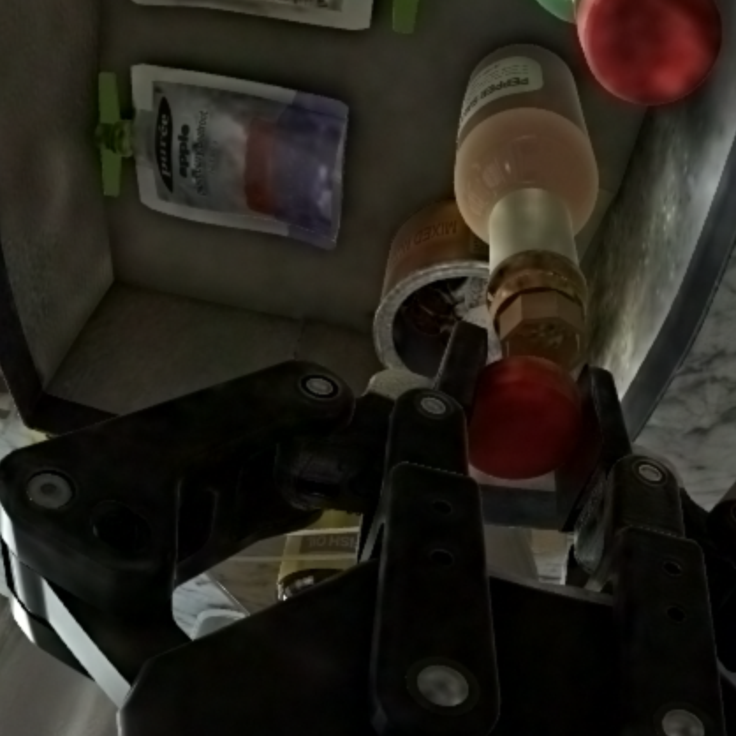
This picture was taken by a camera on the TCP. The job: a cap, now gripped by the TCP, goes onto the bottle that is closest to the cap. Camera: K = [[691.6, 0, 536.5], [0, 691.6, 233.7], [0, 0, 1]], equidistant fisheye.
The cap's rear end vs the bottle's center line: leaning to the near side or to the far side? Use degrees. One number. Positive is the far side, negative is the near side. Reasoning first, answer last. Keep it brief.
If it were straight, the cap would be seen about 46° from end-on
It's seen about 30° from end-on
Its rear end leans 46 - 30 = 16° to the near side, so its leading end points to the far side
Answer: -16
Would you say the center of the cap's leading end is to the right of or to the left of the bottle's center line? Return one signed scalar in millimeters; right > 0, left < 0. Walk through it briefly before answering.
Leading end at (520, 403), bottle at (544, 350)
Gap along the axis ≈ 16.9 mm
Pushed straight on, it lands at (517, 352)
Its miss has a component of 26.2 px left
Scale that way ≈ 4.24 px/mm
Offset = 26.2 / 4.24 = 6.2 mm
Answer: -6.2
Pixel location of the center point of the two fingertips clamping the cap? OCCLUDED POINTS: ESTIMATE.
(521, 380)
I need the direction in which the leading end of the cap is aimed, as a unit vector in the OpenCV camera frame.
[-0.05, -0.27, 0.96]
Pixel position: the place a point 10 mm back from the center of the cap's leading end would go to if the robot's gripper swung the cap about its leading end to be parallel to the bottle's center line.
(522, 437)
